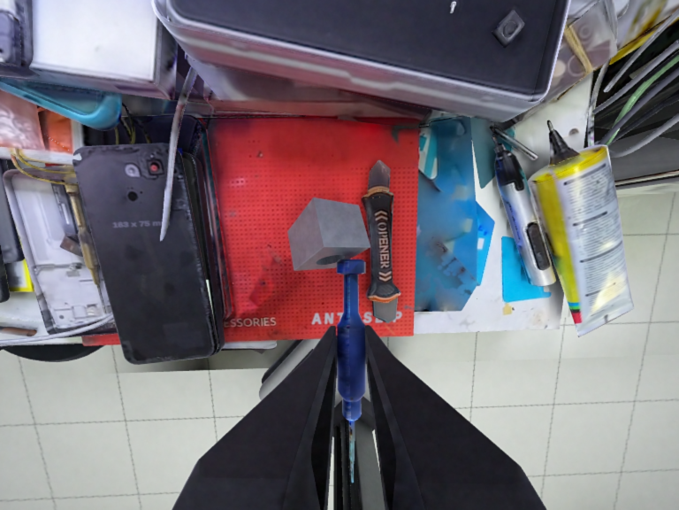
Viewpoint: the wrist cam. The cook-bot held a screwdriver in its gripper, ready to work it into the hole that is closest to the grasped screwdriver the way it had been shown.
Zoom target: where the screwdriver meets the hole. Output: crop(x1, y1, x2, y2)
crop(260, 190, 440, 370)
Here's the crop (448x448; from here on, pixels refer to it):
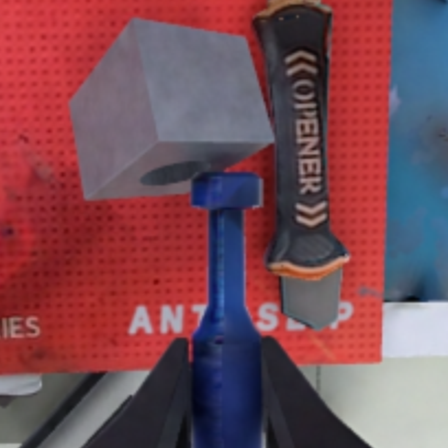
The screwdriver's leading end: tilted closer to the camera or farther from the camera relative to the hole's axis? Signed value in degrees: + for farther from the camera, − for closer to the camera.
-11
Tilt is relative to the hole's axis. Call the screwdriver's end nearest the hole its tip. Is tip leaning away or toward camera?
toward
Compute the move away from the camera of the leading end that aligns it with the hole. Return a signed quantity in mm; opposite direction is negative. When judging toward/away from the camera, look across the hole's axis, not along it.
1.9
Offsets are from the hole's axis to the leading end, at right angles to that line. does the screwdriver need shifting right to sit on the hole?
no
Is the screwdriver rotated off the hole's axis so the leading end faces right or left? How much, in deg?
13° right
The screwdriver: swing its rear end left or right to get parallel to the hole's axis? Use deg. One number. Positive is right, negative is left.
13
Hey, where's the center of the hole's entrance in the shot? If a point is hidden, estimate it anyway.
(175, 174)
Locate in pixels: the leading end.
(225, 173)
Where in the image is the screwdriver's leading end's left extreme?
(190, 173)
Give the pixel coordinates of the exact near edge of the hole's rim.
(170, 164)
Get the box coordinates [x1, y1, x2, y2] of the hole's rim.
[139, 161, 210, 185]
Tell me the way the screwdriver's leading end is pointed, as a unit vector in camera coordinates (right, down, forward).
[0.00, -1.00, 0.09]
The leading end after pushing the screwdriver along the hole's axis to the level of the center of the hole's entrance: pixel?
(222, 160)
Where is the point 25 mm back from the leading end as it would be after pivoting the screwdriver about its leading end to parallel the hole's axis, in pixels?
(252, 281)
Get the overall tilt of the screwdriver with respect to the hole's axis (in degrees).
17
